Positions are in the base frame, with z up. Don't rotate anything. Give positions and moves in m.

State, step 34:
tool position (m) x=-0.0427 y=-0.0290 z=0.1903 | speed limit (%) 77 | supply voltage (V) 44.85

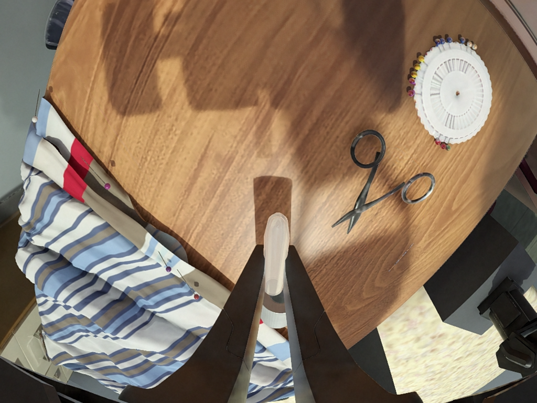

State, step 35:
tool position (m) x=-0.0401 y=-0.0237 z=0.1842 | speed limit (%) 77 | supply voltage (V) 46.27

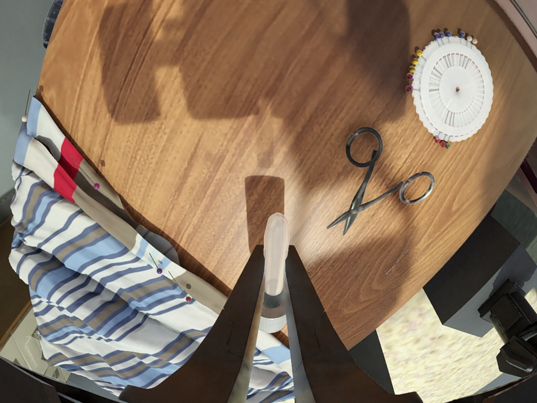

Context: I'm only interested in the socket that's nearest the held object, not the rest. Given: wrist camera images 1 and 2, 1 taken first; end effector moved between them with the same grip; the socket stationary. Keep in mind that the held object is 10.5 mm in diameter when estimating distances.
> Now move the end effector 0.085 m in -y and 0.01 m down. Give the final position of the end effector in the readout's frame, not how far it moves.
x=-0.0401 y=-0.1087 z=0.1742
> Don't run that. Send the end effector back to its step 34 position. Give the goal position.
x=-0.0427 y=-0.0290 z=0.1903
